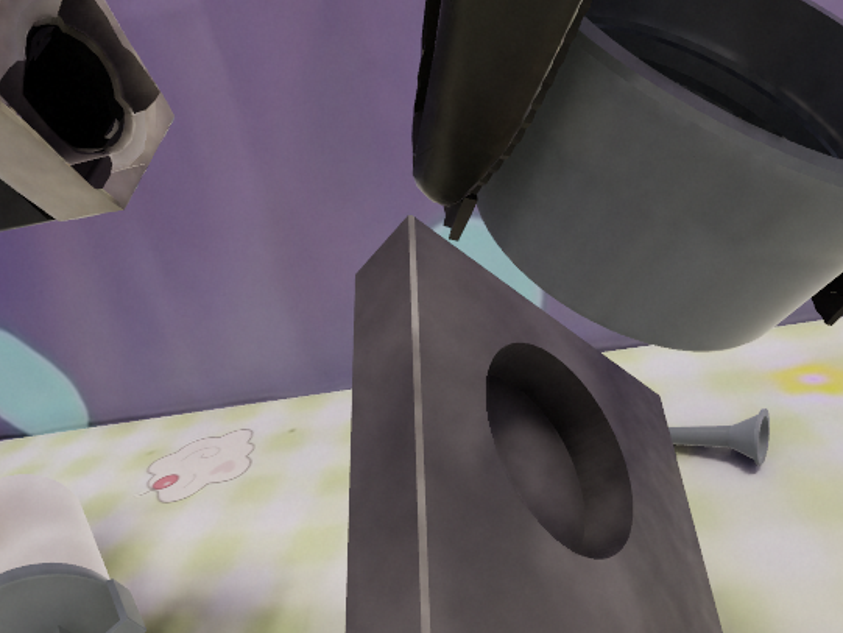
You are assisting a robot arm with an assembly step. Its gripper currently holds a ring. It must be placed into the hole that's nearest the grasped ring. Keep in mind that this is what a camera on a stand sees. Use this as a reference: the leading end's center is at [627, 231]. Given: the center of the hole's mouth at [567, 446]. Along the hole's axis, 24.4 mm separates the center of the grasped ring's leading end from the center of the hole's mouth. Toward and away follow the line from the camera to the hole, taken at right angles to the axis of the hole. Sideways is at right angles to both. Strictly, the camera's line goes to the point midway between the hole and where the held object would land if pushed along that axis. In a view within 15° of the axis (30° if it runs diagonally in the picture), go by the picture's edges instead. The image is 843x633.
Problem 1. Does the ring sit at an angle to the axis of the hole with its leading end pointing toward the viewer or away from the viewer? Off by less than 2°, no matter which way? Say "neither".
Away

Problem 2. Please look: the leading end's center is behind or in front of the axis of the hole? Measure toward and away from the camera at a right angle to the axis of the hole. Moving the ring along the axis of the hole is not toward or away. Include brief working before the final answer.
Leading end at [627, 231], hole at [567, 446]
Gap along the axis ≈ 24.4 mm
Pushed straight in, it lands at [449, 366]
Its miss has a component of 60.8 px toward the viewer
Scale that way ≈ 3.83 px/mm
Offset = 60.8 / 3.83 = 15.9 mm
Final answer: In front

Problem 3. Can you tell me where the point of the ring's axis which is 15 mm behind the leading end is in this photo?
[748, 36]

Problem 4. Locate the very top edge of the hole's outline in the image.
[508, 344]

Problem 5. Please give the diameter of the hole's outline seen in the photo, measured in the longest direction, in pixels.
236 px

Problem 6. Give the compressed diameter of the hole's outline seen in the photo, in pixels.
114 px

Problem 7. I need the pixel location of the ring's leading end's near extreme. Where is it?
[534, 290]

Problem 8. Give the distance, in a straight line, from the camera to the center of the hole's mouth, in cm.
8.2 cm

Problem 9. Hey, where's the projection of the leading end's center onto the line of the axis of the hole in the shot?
[740, 360]
